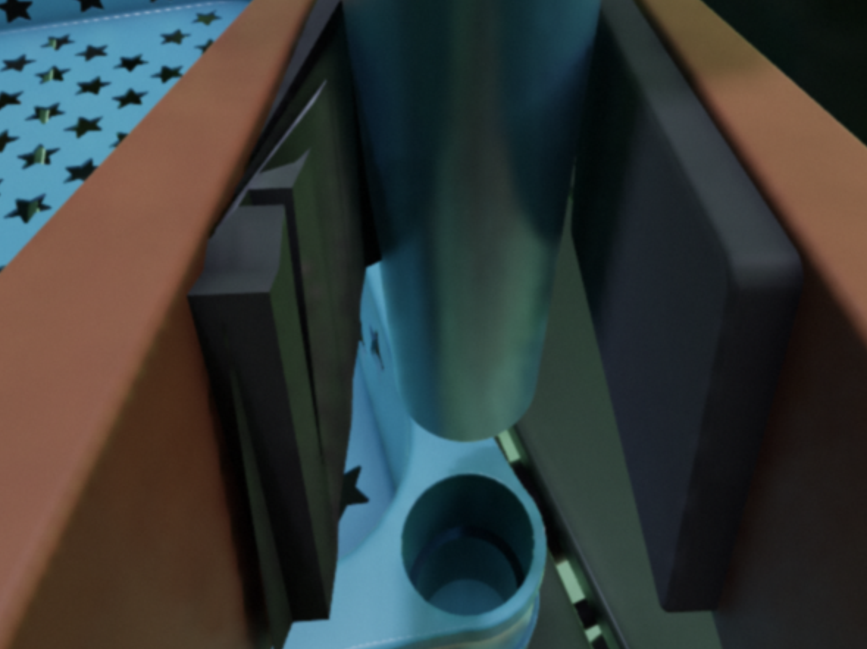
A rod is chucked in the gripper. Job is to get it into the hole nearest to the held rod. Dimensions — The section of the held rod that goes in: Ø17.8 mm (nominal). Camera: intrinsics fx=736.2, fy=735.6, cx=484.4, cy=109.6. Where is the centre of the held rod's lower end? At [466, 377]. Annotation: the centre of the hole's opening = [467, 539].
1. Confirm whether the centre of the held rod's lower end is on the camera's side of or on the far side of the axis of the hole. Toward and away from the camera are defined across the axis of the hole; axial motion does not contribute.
Far side
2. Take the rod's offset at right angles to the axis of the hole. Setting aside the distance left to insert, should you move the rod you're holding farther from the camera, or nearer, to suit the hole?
Nearer
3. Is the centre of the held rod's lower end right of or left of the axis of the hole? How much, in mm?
Left, 0.5 mm
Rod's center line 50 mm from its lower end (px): [470, 56]
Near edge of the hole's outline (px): [466, 615]
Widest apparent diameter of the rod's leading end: 140 px
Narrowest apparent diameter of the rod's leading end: 130 px
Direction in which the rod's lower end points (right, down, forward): [-0.02, 0.76, 0.65]
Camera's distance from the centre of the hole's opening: 12.5 cm
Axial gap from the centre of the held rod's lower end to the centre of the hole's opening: 33.4 mm
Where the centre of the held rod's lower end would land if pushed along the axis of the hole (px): [464, 506]
